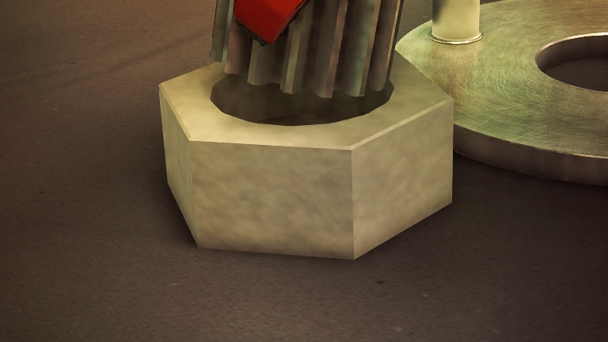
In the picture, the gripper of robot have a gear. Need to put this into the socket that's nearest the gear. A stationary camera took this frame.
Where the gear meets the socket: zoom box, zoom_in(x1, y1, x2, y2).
zoom_in(140, 0, 480, 340)
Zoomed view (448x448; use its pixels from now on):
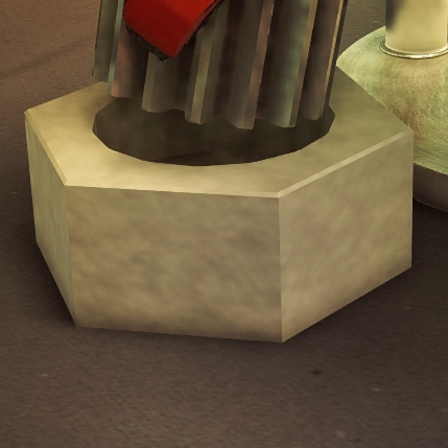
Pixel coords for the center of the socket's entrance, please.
(213, 118)
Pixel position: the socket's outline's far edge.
(211, 77)
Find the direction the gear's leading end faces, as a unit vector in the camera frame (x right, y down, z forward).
[-0.15, 0.91, 0.38]
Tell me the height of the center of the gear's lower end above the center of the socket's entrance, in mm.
6 mm
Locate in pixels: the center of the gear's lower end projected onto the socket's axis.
(211, 87)
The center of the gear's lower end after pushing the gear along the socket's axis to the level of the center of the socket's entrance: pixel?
(211, 118)
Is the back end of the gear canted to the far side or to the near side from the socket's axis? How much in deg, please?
Far side, 3°
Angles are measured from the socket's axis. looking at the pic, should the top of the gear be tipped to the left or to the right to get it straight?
left
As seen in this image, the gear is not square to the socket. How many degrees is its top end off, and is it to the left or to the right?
11 degrees, to the right
